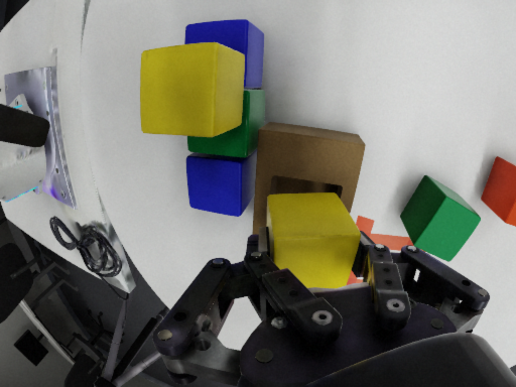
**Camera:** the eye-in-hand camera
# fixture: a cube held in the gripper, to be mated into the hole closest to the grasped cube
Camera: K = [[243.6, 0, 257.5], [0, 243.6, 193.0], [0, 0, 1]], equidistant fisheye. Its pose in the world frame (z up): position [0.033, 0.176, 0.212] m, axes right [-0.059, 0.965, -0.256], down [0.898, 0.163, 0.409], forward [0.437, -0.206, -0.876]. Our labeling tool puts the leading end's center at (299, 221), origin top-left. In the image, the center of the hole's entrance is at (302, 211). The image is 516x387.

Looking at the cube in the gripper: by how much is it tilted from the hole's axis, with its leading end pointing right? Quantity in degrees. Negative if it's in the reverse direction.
-16
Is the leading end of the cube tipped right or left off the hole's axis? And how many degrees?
16° left
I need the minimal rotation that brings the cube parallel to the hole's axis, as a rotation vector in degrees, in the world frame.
[16, -2, 0]
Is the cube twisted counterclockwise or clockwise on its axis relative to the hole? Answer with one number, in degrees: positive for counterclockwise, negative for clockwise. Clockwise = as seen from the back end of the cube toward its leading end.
+4
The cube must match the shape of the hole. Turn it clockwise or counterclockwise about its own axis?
Clockwise
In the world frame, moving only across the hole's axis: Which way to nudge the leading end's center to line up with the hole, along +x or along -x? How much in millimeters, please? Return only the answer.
0.7 mm -x
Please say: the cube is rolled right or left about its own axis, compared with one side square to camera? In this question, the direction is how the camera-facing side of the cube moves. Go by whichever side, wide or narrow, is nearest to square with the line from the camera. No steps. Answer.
Right
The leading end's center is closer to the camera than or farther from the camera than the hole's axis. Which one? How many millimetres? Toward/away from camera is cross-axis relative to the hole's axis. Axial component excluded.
0.8 mm farther
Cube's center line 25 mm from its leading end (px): (305, 242)
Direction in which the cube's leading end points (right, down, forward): [-0.01, -0.47, 0.88]
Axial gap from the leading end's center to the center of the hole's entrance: 14.4 mm
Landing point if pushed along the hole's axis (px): (301, 212)
